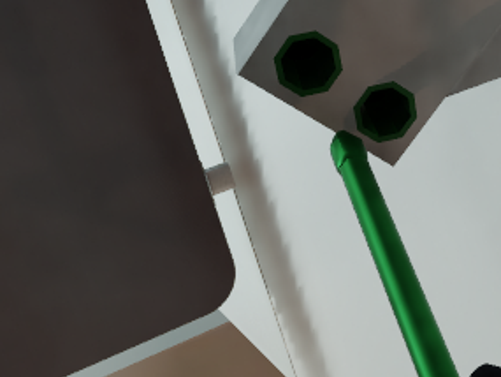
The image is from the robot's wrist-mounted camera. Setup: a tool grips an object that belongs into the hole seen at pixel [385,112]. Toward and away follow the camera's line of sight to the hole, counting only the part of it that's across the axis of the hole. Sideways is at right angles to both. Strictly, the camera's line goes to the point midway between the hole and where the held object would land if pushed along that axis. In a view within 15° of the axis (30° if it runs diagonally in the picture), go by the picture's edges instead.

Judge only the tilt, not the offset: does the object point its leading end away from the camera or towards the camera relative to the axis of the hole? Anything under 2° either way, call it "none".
towards
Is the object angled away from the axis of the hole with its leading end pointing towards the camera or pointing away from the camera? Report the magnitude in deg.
towards, 22°
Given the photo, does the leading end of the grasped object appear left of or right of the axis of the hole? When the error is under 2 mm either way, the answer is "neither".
left
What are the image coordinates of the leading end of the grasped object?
[340, 134]
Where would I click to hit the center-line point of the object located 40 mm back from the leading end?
[412, 311]
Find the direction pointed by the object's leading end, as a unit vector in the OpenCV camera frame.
[-0.32, -0.66, 0.68]
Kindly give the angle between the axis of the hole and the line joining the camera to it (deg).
24°
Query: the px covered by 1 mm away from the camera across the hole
4.8
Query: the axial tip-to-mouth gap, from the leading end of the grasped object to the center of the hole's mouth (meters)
0.0019 m
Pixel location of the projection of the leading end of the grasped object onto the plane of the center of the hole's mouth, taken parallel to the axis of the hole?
[339, 130]
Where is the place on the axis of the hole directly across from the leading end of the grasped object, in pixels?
[387, 116]
